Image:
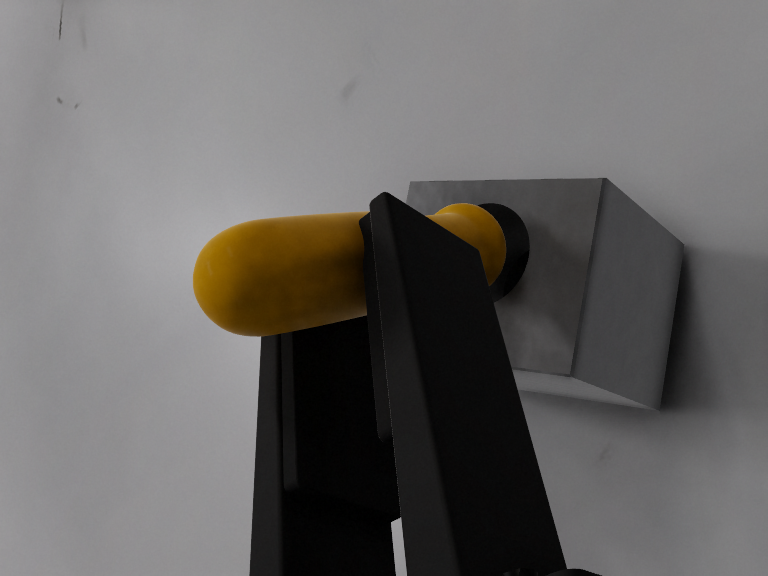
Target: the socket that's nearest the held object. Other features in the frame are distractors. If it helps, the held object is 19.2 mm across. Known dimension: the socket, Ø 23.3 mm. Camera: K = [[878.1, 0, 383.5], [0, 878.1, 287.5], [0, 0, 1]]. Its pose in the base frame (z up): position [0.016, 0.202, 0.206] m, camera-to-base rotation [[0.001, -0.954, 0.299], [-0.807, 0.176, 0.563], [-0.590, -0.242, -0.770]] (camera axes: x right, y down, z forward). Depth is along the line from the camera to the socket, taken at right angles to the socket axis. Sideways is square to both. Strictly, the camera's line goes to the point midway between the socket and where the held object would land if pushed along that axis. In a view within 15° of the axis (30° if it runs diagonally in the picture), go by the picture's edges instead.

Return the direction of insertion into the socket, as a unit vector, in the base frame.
[0.00, 0.00, -1.00]
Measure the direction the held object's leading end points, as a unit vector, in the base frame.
[0.35, 0.01, -0.94]
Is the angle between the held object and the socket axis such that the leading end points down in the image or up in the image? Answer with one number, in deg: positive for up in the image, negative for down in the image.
+16
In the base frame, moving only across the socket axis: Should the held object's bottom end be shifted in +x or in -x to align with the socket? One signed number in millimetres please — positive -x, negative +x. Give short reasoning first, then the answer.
Move down in the image ≈ -0.3 mm, along [-0.81, 0.58, 0.00]
Move away from the camera ≈ -0.1 mm, along [0.58, 0.81, 0.00]
x: -0.3 × -0.81 + -0.1 × 0.58 = 0.2 mm
Answer: -0.2
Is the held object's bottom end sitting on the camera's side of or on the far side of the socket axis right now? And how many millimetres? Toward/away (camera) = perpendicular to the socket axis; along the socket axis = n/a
far side, 0.1 mm
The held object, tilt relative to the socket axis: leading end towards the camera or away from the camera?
away
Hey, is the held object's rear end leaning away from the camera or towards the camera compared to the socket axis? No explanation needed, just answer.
towards
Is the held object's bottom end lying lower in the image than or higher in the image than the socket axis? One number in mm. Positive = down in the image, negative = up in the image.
+0.3
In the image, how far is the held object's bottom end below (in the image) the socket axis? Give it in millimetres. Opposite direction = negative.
+0.3
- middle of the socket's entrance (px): (481, 254)
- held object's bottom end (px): (467, 248)
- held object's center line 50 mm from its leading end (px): (325, 269)
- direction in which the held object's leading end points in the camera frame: [0.55, -0.10, 0.83]
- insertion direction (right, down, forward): [0.59, 0.24, 0.77]
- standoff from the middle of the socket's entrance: 5.3 mm
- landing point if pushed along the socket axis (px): (480, 255)
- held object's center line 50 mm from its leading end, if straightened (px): (313, 166)
